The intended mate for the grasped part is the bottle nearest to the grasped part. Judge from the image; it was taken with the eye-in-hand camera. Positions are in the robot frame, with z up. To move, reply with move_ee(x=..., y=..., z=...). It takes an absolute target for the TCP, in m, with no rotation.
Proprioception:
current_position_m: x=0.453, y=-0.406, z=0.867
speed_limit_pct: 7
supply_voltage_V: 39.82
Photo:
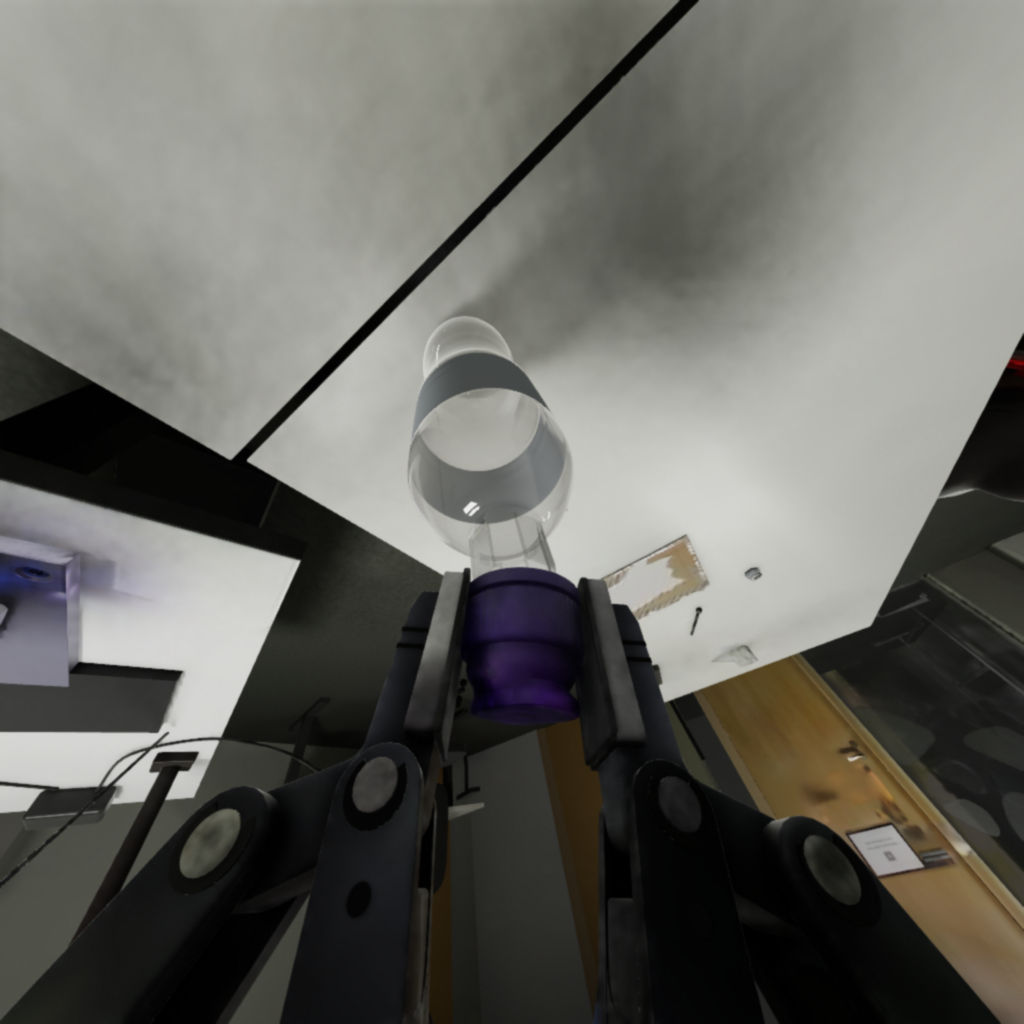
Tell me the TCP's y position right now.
-0.406 m
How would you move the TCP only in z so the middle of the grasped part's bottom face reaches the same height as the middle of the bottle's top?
move_ee(x=0.453, y=-0.406, z=0.860)
